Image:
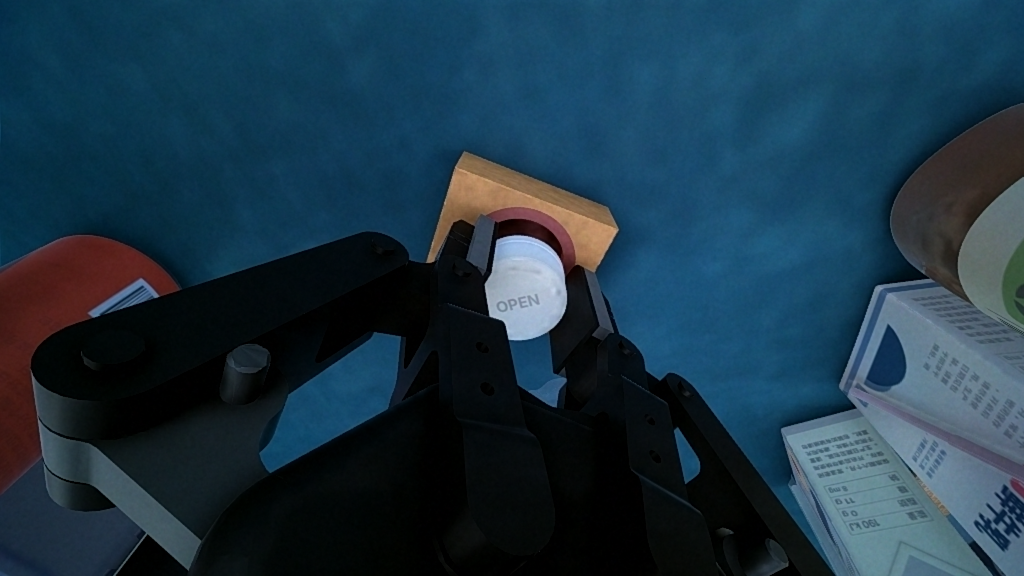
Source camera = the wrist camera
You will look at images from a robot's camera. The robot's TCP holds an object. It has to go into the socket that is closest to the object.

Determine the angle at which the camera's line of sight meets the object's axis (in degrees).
30

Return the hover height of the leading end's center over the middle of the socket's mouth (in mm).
6.0

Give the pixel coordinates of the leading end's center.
(517, 277)

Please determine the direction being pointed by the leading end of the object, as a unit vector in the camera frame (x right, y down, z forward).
[0.02, -0.52, 0.86]

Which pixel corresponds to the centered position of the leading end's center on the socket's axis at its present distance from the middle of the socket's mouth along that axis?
(517, 270)

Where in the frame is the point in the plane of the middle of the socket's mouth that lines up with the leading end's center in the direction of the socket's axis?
(518, 269)

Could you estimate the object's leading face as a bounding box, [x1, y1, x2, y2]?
[472, 235, 563, 315]

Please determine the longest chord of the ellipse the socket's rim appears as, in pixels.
92

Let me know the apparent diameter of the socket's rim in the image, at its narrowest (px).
82

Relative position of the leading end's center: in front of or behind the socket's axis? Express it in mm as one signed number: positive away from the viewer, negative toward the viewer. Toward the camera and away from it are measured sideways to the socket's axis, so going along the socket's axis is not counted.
3.1

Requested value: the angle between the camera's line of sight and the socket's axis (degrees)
28

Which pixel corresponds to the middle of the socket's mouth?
(517, 262)

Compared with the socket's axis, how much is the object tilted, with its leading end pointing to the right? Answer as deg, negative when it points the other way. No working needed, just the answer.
-1
